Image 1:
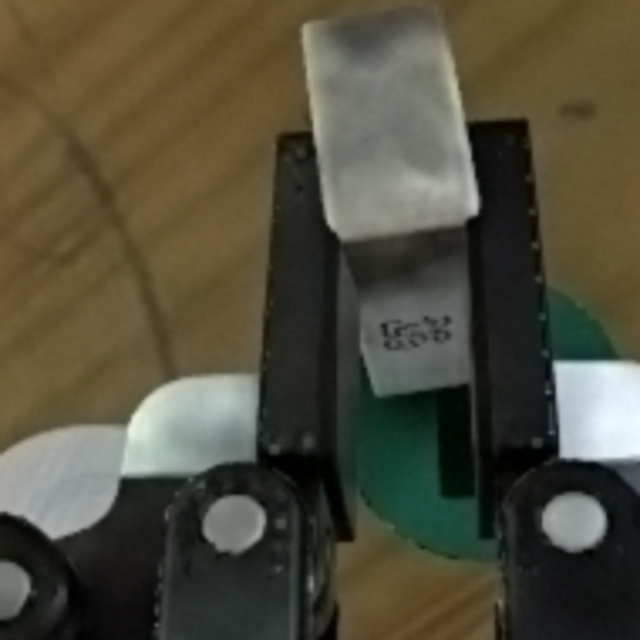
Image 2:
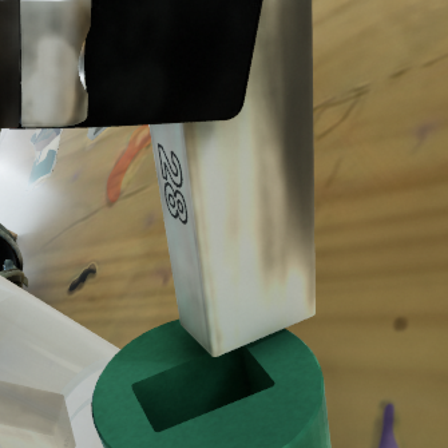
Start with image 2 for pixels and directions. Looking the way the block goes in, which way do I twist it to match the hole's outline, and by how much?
Clockwise, 6.5°

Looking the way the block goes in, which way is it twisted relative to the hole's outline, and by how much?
Counterclockwise, 6.5°

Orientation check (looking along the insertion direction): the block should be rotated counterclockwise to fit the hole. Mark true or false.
False

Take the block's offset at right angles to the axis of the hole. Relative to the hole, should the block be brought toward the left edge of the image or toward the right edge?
It should be brought toward the left edge.

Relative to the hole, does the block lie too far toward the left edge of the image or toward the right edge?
It lies too far toward the right edge.

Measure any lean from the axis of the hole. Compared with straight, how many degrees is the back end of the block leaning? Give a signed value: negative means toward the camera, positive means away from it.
+2.1°

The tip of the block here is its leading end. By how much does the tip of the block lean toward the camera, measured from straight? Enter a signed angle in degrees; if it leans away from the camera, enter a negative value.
2.1°

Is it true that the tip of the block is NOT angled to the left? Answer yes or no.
no

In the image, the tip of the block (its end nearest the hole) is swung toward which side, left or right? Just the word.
left

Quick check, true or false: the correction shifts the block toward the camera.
True

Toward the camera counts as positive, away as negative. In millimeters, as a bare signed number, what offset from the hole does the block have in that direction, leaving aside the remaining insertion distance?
-16

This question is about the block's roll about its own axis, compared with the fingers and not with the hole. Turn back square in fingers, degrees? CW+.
+7.1°

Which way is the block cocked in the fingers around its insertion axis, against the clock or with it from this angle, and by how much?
Against the clock, 7.1°

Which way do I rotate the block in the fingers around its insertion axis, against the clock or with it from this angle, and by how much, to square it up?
With the clock, 7.1°
